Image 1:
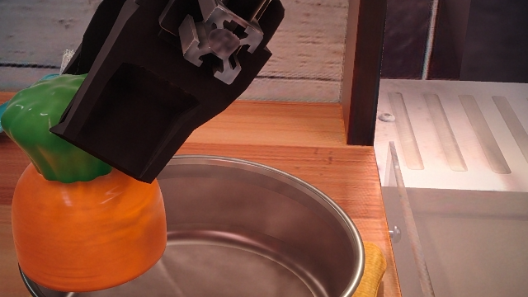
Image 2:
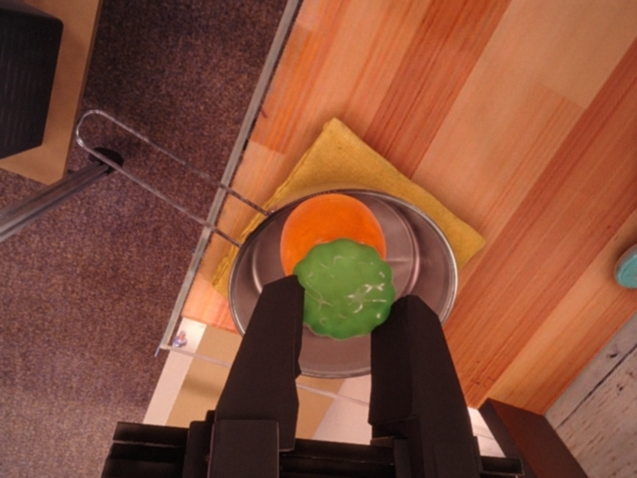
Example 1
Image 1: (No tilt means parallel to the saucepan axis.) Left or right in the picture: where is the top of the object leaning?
Left

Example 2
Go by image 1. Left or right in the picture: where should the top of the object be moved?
Right

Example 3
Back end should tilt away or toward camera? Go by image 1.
away

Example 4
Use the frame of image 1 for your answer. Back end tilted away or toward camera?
toward

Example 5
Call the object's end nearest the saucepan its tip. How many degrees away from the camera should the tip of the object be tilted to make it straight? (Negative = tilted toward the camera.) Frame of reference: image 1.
-2°

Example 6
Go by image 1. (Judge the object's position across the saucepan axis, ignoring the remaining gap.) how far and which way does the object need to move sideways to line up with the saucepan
27.1 mm right

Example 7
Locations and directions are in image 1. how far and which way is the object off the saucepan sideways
27.1 mm left

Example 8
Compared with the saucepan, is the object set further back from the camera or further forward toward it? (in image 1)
Further forward
